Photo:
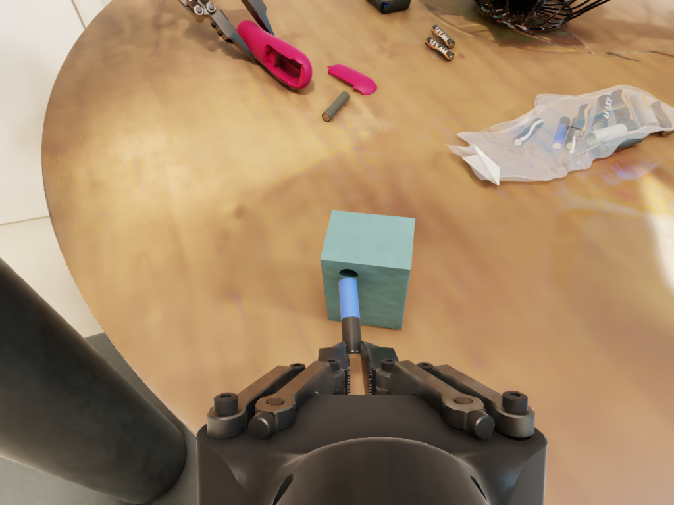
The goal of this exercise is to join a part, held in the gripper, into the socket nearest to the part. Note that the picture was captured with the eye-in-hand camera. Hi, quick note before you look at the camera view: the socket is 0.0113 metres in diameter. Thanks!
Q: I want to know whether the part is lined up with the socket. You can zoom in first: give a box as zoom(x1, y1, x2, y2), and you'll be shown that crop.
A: zoom(290, 250, 400, 360)
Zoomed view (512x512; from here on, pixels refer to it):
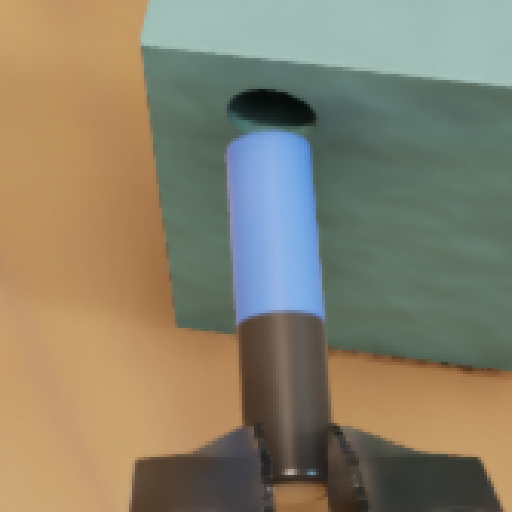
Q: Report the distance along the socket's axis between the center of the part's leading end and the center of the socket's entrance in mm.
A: 3.5 mm
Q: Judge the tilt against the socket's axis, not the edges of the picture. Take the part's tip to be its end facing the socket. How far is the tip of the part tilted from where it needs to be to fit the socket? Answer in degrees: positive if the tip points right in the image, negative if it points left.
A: -13°
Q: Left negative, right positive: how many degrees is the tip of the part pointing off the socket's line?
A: -13°
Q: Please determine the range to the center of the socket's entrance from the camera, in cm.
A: 25.1 cm
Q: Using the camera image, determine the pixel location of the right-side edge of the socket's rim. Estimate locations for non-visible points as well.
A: (316,124)
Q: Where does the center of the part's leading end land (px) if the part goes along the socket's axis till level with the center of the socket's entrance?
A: (271,117)
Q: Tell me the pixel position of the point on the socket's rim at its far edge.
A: (267,140)
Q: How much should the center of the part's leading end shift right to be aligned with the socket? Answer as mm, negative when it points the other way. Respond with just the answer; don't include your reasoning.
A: 0.0
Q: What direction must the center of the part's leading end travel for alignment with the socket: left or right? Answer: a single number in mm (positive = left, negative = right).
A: 0.0
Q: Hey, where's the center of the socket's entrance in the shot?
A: (271,115)
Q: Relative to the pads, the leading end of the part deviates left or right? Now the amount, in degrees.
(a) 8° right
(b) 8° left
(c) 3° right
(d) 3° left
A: d
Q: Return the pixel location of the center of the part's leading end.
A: (267,140)
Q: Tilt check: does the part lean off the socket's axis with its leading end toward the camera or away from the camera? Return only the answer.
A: Toward
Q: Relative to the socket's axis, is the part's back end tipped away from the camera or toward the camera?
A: Away
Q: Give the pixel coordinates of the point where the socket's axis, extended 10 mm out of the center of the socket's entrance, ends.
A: (259,183)
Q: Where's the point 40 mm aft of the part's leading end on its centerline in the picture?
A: (290,456)
